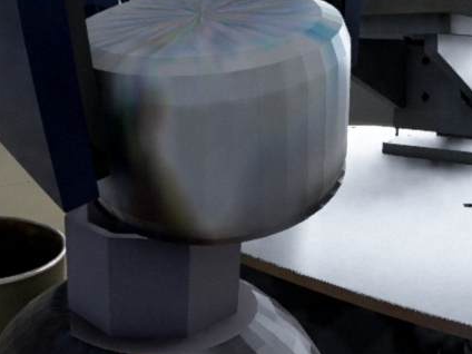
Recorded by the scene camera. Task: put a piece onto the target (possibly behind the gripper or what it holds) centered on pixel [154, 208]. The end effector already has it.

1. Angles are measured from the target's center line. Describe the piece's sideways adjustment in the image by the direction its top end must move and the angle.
Right, 5.4°
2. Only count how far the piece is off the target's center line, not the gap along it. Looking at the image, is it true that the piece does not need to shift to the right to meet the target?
Yes
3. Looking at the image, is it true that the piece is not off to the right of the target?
No
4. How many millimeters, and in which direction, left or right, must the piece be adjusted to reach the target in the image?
8 mm, left
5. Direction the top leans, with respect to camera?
Toward the camera.
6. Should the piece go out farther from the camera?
Yes
